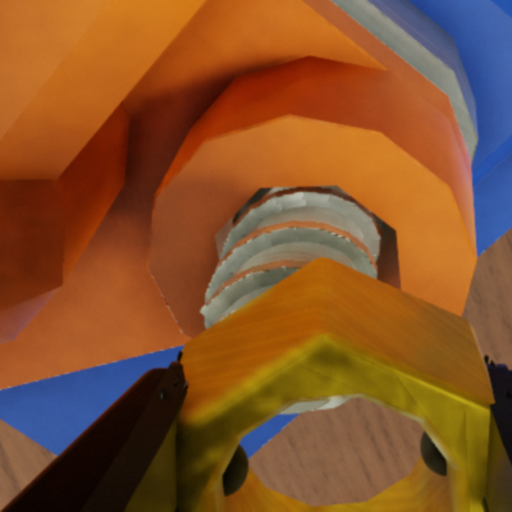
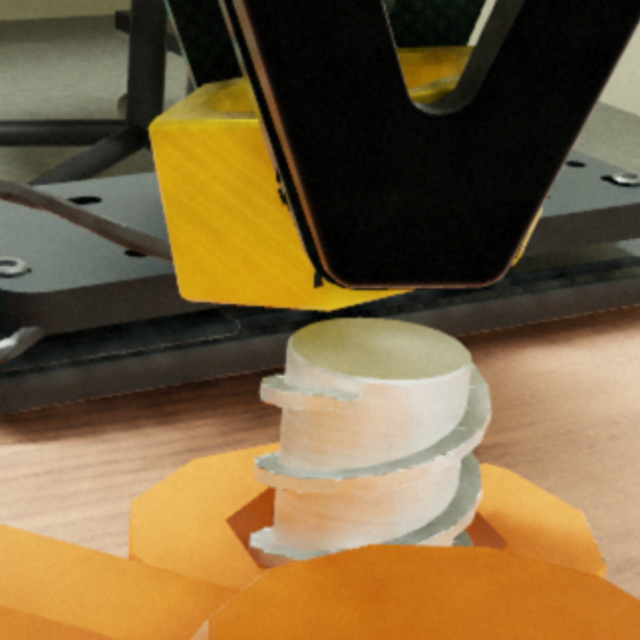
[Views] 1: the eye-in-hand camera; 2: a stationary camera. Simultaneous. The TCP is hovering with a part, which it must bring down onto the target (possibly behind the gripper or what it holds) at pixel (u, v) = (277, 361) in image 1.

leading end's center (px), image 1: [333, 407]
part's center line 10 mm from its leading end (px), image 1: [335, 471]
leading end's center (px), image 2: [366, 258]
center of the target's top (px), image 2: [380, 347]
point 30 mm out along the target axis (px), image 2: [408, 4]
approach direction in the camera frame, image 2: [-0.09, 0.94, 0.32]
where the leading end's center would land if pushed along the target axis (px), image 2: [362, 320]
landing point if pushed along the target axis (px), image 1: [338, 366]
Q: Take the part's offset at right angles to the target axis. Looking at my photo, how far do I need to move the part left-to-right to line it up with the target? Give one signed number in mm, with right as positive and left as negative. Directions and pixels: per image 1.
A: -6.7 mm
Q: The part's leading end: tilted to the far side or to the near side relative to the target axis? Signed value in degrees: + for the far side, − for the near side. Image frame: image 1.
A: +13
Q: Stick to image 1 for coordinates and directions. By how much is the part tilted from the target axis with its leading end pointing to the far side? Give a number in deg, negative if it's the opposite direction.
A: +13
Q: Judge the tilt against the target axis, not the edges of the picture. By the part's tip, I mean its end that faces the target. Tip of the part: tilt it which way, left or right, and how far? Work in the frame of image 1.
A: 5° to the right
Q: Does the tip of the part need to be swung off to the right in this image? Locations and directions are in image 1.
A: Yes.
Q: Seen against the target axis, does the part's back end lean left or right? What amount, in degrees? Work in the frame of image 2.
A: left, 14°
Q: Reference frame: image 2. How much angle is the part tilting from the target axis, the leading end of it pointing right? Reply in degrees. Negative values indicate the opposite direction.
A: +14
